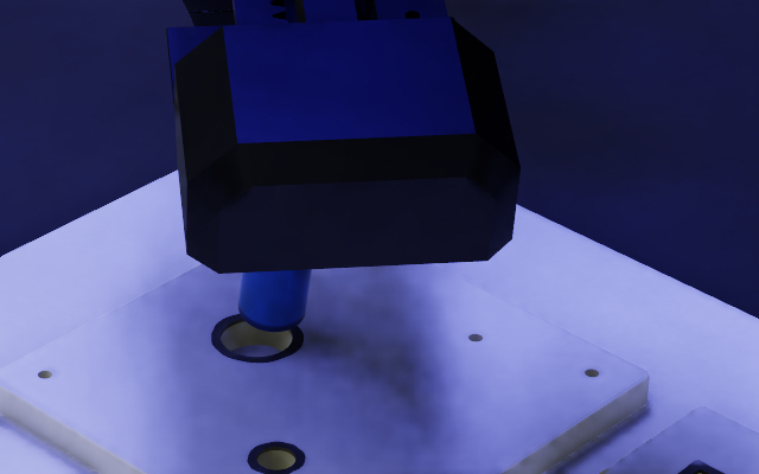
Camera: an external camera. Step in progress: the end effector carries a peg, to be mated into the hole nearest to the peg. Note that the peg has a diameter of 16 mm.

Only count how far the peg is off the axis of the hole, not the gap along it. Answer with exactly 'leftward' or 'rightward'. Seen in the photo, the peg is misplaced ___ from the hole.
rightward
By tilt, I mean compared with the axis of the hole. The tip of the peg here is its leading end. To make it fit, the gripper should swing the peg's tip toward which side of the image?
Right
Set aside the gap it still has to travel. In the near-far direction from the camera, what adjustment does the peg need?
Move it farther from the camera.
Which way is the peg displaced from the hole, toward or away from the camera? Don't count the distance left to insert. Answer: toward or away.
toward
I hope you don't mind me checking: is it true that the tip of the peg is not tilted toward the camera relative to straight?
Yes
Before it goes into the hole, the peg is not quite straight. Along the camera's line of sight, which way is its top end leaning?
Toward the camera
